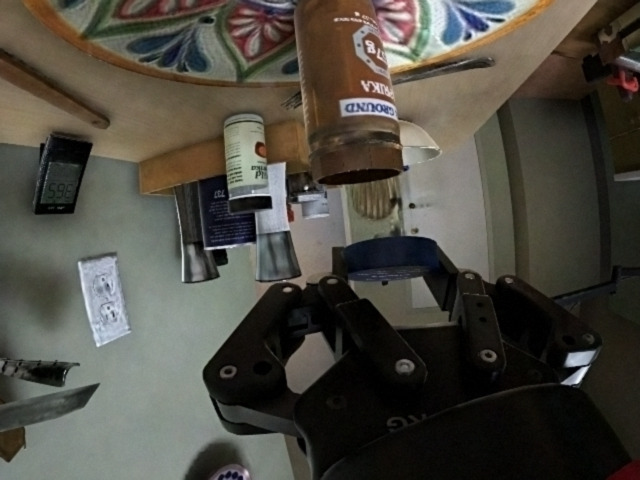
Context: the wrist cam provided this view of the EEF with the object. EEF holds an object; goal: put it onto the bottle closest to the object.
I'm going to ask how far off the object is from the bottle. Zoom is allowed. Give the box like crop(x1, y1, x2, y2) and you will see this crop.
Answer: crop(260, 140, 460, 340)
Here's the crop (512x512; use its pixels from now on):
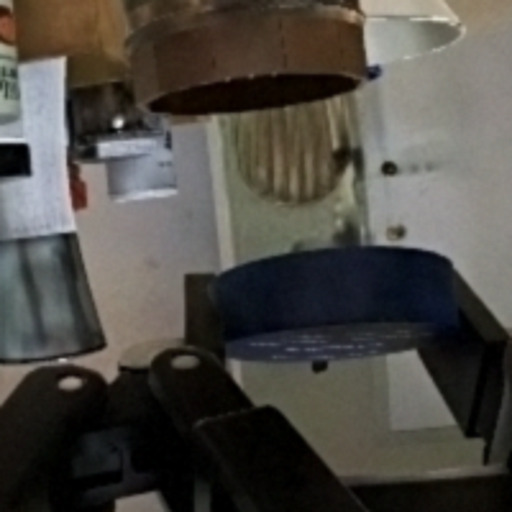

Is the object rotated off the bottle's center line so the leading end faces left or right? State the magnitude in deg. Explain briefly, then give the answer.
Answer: Leading end at (331, 280)
10 mm back along its center line: (334, 328)
If it were straight, that would be at (335, 328)
The difference has a component of 0.9 px left
At about 4.86 px/mm, that's 0.9 / 4.86 = 0.2 mm
Its rear end leans asin(0.2 / 10) = 1° that way, so its leading end points right
Final answer: 1° right

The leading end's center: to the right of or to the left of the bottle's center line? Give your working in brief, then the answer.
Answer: Leading end at (331, 280), bottle at (252, 97)
Gap along the axis ≈ 37.3 mm
Pushed straight on, it lands at (311, 99)
Its miss has a component of 57.6 px right
Scale that way ≈ 5.05 px/mm
Offset = 57.6 / 5.05 = 11.4 mm
Final answer: Right

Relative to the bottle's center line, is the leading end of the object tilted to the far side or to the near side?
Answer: Far side

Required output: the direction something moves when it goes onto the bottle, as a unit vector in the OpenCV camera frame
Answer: [-0.11, -0.99, -0.05]
